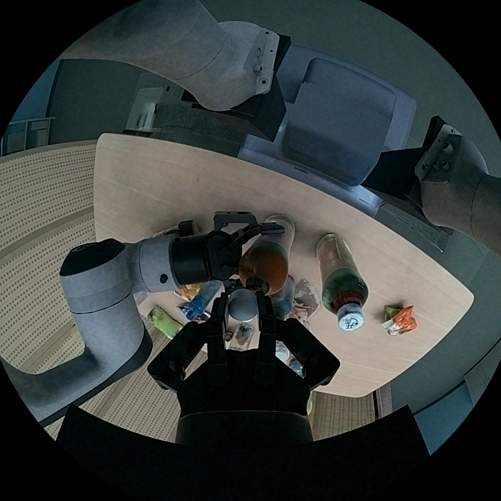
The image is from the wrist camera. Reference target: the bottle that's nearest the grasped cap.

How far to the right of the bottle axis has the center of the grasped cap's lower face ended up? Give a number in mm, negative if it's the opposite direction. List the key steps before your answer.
Leading end at (242, 300), bottle at (253, 293)
Gap along the axis ≈ 11.7 mm
Pushed straight on, it lands at (245, 293)
Its miss has a component of 7.4 px left
Scale that way ≈ 0.93 px/mm
Offset = 7.4 / 0.93 = 8.0 mm
Final answer: -8.0

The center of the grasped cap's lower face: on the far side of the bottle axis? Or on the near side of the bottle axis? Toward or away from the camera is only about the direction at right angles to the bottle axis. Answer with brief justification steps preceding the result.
Leading end at (242, 300), bottle at (253, 293)
Gap along the axis ≈ 11.7 mm
Pushed straight on, it lands at (245, 293)
Its miss has a component of 3.0 px to the far side
Scale that way ≈ 0.7 px/mm
Offset = 3.0 / 0.7 = 4.3 mm
Final answer: far side

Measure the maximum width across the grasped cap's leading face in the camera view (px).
28 px

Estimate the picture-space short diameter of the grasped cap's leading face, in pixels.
22 px

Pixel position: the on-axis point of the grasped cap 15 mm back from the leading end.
(242, 309)

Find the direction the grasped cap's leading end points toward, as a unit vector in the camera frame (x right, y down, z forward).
[-0.04, -0.39, 0.92]

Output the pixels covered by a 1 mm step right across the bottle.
0.9

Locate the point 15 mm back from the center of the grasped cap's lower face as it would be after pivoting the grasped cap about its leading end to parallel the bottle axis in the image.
(238, 309)
